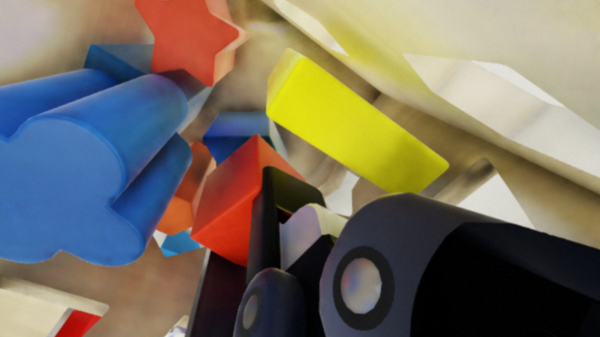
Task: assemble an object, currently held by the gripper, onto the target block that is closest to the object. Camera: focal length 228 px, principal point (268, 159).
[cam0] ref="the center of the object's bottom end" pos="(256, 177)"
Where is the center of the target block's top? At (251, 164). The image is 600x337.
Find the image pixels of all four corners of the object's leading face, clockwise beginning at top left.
(205, 176), (256, 131), (306, 179), (257, 215)
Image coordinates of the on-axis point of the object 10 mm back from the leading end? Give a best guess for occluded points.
(255, 192)
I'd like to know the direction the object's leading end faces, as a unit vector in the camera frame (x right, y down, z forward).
[-0.01, -0.49, 0.87]
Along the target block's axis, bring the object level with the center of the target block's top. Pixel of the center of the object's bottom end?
(257, 162)
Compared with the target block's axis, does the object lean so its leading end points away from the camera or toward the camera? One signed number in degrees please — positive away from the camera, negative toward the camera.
-2
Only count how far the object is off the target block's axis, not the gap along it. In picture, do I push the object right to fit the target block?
No
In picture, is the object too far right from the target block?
Yes
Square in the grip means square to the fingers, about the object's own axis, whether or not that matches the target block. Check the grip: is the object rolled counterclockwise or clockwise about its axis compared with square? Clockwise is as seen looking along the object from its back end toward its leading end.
clockwise
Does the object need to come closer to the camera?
No.
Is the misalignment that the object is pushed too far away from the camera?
No
